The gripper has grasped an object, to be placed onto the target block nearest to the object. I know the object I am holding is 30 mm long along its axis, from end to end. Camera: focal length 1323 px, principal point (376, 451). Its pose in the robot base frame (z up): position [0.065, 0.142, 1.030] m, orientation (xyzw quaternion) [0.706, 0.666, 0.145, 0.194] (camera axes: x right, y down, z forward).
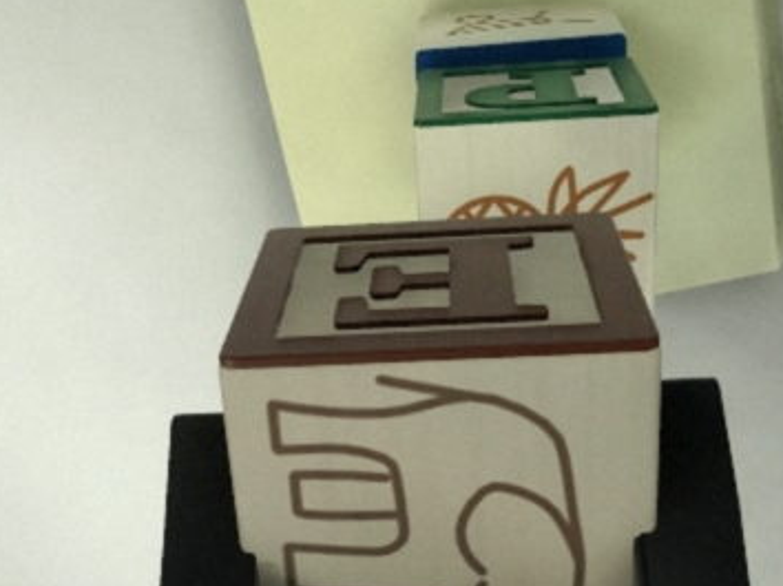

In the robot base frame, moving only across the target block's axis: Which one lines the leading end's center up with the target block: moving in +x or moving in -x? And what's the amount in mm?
3.6 mm +x

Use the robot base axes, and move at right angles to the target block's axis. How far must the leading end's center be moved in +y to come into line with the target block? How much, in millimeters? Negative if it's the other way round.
11.0

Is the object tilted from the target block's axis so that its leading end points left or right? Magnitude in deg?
0.7 degrees left

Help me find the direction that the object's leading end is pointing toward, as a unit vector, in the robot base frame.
[0.02, -0.01, -1.00]

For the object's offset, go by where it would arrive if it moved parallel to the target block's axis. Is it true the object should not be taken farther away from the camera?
No

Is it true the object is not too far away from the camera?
Yes

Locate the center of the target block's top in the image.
(537, 232)

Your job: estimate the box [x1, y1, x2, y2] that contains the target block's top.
[411, 105, 662, 347]

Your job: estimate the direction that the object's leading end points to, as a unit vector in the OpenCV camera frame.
[0.04, -0.45, 0.89]

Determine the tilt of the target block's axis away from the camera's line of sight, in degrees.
18.8

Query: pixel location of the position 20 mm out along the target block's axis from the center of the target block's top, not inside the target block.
(547, 290)

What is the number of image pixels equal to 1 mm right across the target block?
8.1

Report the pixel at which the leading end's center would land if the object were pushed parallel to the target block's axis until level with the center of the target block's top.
(447, 208)
